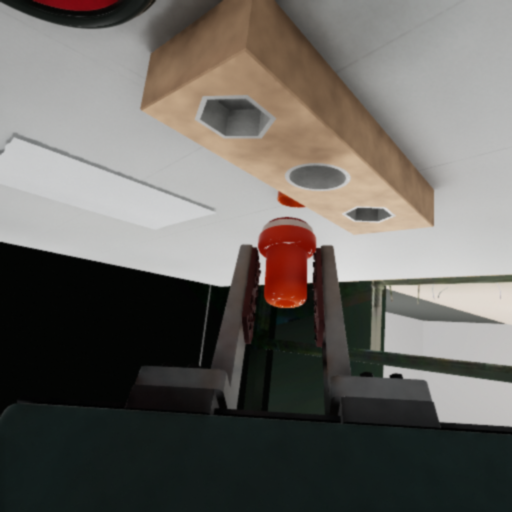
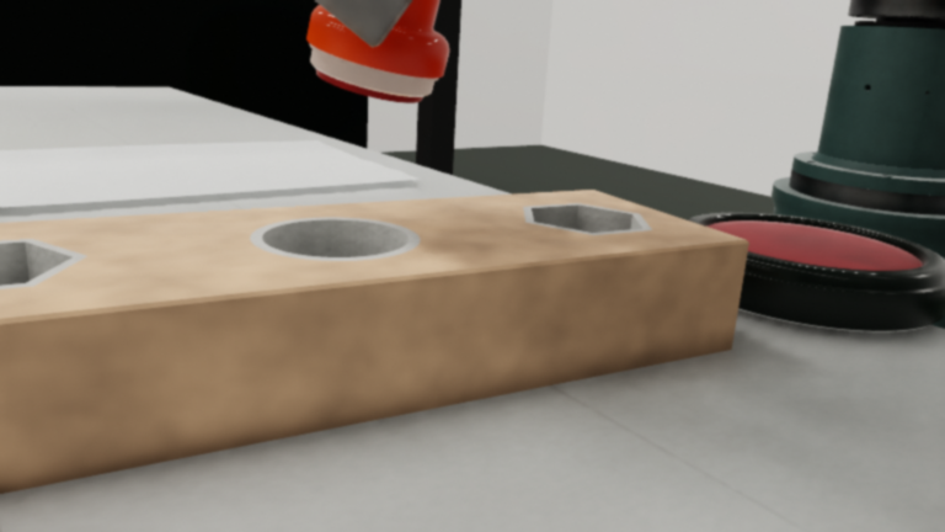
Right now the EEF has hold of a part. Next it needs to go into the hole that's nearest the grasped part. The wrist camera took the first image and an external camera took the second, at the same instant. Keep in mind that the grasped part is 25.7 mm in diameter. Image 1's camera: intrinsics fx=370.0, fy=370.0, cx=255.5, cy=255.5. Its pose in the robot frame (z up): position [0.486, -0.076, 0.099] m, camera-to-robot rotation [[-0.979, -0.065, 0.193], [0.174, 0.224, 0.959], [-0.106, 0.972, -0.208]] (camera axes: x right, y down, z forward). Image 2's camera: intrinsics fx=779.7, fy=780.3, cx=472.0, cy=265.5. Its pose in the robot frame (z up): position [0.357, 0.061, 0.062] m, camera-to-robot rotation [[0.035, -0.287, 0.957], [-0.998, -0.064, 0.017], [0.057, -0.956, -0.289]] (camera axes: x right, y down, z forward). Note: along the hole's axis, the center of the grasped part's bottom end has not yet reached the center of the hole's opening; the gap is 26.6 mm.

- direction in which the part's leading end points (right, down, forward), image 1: [0.06, -0.90, 0.42]
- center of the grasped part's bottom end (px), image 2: (369, 85)
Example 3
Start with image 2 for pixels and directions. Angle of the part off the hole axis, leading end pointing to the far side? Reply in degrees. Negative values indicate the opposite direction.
7
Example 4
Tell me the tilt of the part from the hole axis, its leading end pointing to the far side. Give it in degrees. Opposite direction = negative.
7
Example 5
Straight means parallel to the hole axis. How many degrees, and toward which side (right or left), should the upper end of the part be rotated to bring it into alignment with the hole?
11° to the left
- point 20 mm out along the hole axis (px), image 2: (337, 127)
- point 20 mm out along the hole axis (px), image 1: (314, 218)
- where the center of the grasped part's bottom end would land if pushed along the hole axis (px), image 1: (292, 174)
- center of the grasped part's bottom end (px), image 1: (287, 228)
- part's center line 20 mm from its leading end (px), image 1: (286, 269)
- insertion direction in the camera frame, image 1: [0.11, -0.97, 0.21]
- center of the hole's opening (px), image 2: (336, 236)
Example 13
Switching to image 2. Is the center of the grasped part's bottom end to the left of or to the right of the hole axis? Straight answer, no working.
right
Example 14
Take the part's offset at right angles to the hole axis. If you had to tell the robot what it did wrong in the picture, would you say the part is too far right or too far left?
I'd say it's too far right.
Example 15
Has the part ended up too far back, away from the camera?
Yes
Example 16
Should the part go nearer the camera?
Yes
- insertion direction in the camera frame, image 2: [-0.06, 0.96, 0.29]
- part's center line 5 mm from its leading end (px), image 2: (375, 59)
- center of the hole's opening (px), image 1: (317, 178)
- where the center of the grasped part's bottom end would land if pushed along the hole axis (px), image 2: (367, 223)
